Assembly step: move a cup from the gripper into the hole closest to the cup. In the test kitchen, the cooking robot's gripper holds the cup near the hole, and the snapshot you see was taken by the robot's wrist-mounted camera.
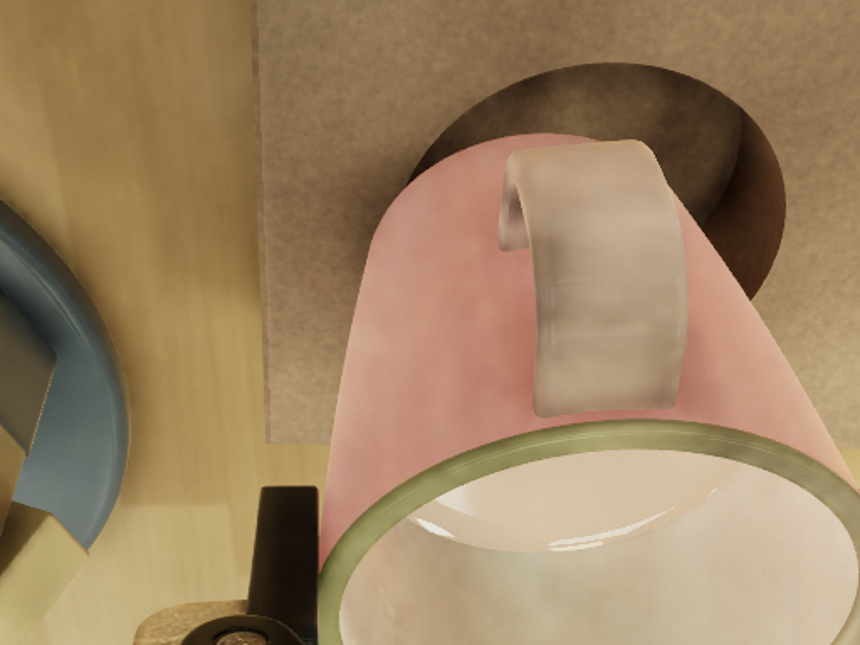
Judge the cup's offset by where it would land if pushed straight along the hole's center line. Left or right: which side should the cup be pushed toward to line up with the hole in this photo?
right
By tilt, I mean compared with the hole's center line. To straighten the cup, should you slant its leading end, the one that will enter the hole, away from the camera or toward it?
away
